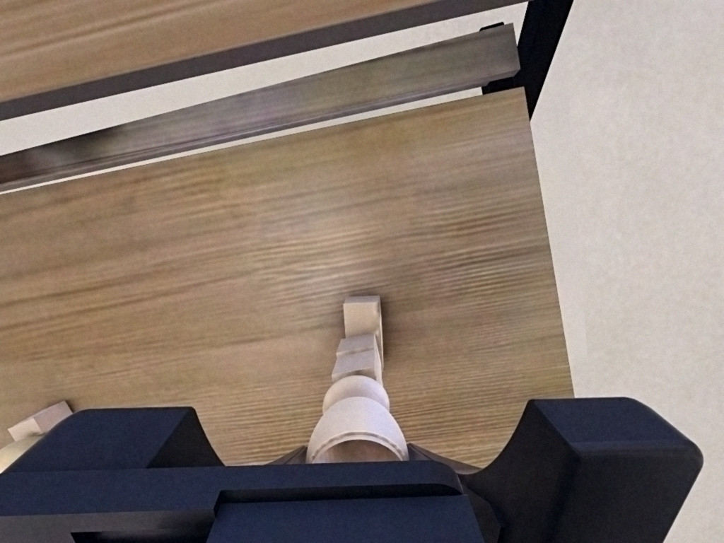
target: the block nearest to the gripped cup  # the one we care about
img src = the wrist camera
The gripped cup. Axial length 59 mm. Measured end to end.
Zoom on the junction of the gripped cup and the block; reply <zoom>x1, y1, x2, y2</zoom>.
<zoom>260, 330, 430, 500</zoom>
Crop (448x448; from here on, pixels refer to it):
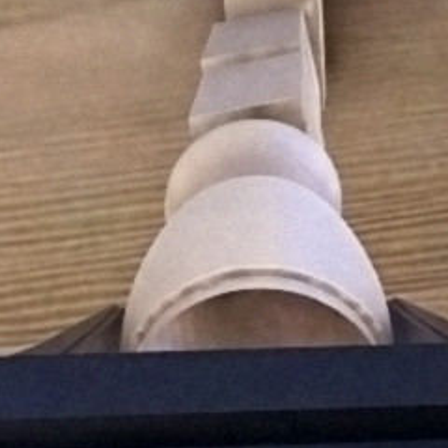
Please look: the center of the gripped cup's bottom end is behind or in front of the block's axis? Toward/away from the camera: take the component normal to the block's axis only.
behind
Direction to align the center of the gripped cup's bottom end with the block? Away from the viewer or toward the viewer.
toward
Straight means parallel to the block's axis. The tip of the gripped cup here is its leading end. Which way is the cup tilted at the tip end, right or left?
Left
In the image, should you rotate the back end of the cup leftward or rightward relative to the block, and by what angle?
Leftward, 5°
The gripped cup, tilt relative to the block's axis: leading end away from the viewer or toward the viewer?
away
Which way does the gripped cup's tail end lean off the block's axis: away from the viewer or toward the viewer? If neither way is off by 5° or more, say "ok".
ok
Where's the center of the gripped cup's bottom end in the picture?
(253, 201)
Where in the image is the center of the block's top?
(256, 164)
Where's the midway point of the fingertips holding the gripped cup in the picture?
(249, 323)
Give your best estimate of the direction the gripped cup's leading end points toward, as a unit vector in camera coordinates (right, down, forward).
[-0.03, -0.12, 0.99]
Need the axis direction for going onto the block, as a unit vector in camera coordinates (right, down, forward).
[0.05, -0.14, 0.99]
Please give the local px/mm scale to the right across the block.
4.0
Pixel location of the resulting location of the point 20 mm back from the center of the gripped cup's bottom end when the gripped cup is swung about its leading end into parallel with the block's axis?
(247, 257)
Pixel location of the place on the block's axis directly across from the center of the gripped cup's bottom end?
(253, 190)
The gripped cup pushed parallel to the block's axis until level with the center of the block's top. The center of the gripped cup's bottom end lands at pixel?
(256, 174)
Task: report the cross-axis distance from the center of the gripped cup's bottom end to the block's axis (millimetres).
2.6
